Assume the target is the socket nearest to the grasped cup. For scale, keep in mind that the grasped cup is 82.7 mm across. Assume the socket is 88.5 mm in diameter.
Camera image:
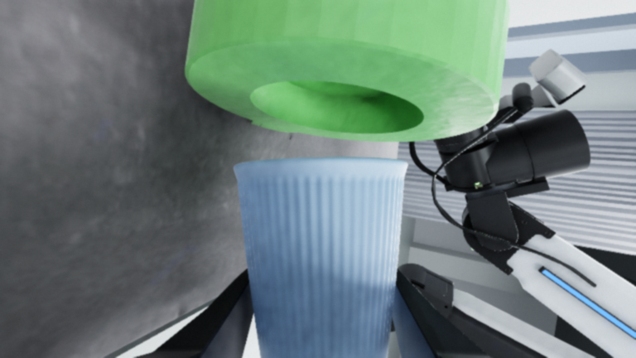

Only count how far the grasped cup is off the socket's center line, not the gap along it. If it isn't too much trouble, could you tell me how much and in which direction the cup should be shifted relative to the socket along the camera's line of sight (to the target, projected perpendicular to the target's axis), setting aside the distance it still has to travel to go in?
8.9 mm away from the camera

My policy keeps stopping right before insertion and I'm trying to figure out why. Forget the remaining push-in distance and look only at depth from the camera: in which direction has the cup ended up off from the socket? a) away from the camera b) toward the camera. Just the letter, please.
b

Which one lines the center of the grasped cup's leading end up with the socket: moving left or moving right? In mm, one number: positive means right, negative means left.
4.1

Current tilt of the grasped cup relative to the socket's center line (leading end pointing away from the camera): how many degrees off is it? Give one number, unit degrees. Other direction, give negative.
0

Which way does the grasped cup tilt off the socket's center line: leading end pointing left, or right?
Left

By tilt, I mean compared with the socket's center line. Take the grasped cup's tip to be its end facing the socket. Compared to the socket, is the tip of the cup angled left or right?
Left.
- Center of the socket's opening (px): (335, 114)
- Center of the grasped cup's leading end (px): (320, 165)
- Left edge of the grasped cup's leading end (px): (237, 167)
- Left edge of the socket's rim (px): (253, 104)
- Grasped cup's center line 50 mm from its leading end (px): (321, 266)
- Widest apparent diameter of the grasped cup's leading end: 174 px
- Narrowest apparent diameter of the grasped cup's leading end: 14 px
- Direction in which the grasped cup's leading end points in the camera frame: [-0.02, -1.00, 0.03]

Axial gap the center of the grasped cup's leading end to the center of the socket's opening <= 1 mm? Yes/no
No
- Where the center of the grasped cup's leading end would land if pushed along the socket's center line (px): (327, 108)
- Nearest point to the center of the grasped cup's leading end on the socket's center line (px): (328, 167)
